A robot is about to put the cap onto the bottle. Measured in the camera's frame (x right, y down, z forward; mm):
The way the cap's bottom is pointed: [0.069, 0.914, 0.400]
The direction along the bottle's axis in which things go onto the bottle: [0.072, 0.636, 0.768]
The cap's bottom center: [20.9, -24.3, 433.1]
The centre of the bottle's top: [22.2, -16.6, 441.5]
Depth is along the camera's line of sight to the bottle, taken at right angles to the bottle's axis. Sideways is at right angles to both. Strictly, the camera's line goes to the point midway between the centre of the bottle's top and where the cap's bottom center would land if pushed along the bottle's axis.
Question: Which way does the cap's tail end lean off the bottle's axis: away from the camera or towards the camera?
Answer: away

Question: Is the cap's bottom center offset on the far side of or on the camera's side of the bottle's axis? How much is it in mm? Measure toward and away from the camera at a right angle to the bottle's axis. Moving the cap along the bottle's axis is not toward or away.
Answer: far side, 0.5 mm

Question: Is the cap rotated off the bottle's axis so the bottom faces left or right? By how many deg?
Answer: 0°
